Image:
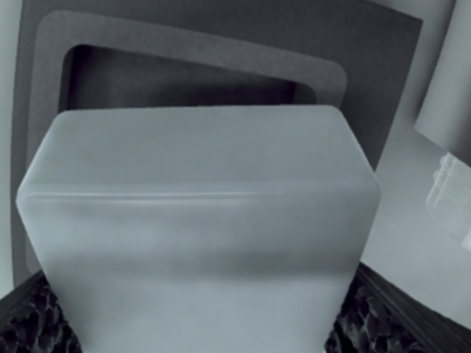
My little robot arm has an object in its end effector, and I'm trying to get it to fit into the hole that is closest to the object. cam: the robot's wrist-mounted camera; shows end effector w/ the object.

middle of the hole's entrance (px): [175, 182]
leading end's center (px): [200, 218]
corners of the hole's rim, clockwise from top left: [65, 41], [321, 87], [257, 282], [49, 262]
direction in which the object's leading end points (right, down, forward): [-0.01, -0.56, 0.83]
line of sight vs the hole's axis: 28.2 degrees
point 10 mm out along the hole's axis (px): [178, 203]
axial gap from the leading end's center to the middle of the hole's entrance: 9 mm
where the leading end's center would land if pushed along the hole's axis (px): [195, 198]
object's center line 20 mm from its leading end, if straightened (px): [213, 273]
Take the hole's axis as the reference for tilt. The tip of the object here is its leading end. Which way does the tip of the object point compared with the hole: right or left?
Right
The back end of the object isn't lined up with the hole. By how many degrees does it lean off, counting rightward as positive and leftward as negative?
-8.5°
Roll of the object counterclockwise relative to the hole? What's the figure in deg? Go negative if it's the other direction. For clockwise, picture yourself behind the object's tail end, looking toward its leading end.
13.8
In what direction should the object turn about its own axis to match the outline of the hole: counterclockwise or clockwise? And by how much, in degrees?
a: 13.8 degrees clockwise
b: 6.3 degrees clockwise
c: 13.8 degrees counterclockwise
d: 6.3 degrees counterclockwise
a
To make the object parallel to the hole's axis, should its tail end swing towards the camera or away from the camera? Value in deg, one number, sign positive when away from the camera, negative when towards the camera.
-10.4
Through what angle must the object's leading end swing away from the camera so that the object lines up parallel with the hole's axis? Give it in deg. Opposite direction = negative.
10.4
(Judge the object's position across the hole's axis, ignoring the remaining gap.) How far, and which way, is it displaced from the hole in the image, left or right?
4 mm right
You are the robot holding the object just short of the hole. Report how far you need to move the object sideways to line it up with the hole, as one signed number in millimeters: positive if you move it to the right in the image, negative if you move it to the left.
-4 mm
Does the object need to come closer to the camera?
Yes.
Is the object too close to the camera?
No.
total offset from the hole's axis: 7 mm
